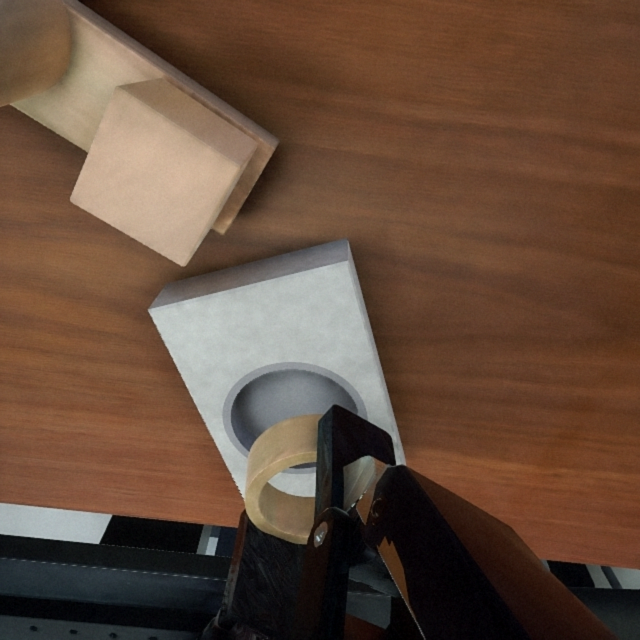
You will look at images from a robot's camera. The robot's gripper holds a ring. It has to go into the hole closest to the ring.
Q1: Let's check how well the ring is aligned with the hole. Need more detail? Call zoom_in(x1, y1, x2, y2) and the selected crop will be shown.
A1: zoom_in(230, 300, 500, 570)
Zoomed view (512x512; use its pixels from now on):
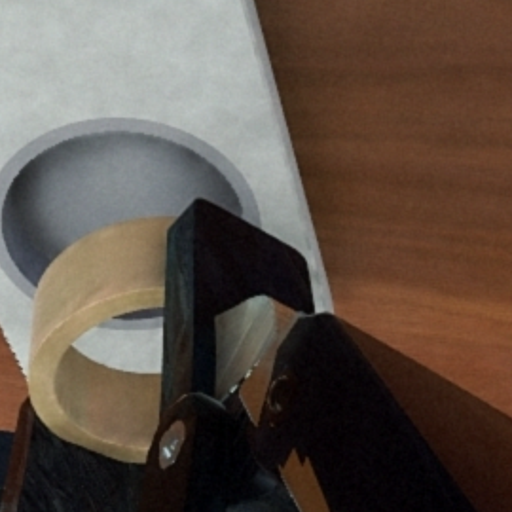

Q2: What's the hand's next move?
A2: Tilt the ring's tail end 6 degrees to the left, pivoting on its leading end. Shift the ring 7.0 mm to the left. Then slide it straight in.
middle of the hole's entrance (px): (123, 231)
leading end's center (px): (156, 305)
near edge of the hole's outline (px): (130, 131)
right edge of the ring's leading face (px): (277, 306)
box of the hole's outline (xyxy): [2, 131, 245, 319]
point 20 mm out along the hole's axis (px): (113, 313)
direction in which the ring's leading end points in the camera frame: [-0.07, -0.52, 0.85]
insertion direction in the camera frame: [0.03, -0.49, 0.87]
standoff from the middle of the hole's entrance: 18.6 mm
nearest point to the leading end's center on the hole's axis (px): (114, 306)
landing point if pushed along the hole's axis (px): (161, 230)
